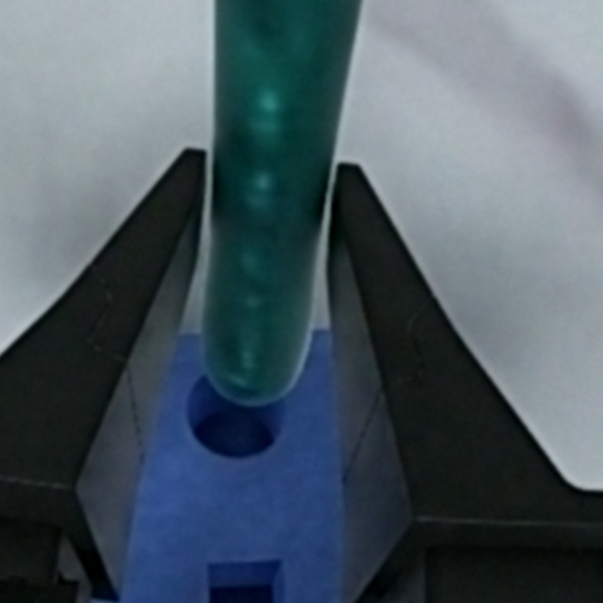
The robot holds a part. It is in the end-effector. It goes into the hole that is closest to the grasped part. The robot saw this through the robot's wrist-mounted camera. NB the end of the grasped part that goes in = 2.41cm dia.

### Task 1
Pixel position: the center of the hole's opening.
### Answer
(235, 410)
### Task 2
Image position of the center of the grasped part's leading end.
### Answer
(252, 364)
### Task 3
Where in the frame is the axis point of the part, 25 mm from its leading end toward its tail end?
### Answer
(256, 316)
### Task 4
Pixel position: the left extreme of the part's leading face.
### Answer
(205, 359)
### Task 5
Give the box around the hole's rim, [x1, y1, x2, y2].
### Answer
[185, 365, 285, 457]
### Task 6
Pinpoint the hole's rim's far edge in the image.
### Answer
(241, 365)
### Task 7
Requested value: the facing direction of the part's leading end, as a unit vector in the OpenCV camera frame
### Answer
[-0.05, 0.54, 0.84]
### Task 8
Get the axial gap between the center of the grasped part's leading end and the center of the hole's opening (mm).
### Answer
40 mm
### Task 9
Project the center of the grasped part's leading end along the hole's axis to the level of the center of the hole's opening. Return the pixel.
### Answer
(244, 423)
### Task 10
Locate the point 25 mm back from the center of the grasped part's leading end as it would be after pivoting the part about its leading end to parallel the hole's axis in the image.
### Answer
(258, 316)
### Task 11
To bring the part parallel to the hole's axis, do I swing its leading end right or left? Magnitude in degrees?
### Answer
Left, 1°
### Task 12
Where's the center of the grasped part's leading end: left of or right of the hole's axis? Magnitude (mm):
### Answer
Right, 3 mm
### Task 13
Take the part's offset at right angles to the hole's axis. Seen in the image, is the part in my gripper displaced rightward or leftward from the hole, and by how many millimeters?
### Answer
Rightward, 3 mm
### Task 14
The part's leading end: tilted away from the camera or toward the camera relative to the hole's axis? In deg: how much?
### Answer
0°
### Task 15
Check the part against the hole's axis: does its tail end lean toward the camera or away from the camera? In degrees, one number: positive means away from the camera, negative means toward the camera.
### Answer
0
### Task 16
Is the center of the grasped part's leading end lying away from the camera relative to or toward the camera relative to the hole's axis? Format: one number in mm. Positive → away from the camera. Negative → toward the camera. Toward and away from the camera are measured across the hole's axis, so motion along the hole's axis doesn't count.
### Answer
-3
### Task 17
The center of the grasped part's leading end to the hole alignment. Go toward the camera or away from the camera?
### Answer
Away
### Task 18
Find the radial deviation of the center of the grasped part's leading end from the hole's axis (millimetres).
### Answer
4 mm
